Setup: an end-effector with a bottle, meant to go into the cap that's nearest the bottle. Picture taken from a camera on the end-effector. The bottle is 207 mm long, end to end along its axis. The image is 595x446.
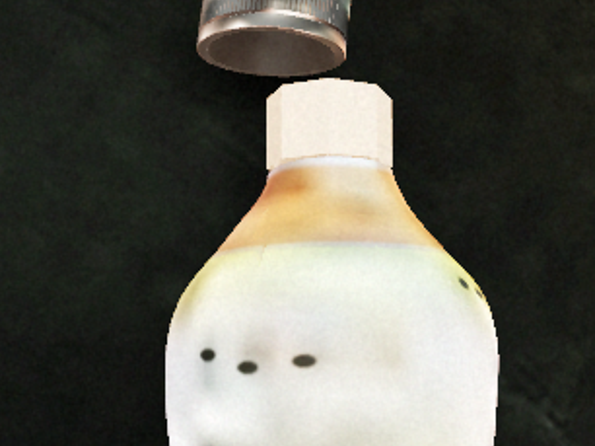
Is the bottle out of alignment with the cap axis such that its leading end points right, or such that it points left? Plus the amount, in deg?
Left, 5°

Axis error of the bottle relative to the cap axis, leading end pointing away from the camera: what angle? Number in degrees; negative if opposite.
1

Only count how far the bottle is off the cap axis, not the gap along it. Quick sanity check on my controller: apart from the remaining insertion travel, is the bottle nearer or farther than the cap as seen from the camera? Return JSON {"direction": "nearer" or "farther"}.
{"direction": "nearer"}

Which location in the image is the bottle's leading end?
(328,97)

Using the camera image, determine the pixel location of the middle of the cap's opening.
(271,53)

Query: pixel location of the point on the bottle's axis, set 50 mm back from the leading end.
(330,332)

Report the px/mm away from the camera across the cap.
1.6

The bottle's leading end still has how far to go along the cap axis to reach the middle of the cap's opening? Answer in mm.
10.4 mm

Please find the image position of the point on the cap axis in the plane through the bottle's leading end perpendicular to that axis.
(266,97)

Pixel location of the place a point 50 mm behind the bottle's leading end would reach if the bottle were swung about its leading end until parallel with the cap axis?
(309,331)

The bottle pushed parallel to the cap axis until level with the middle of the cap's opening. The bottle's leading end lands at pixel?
(333,52)
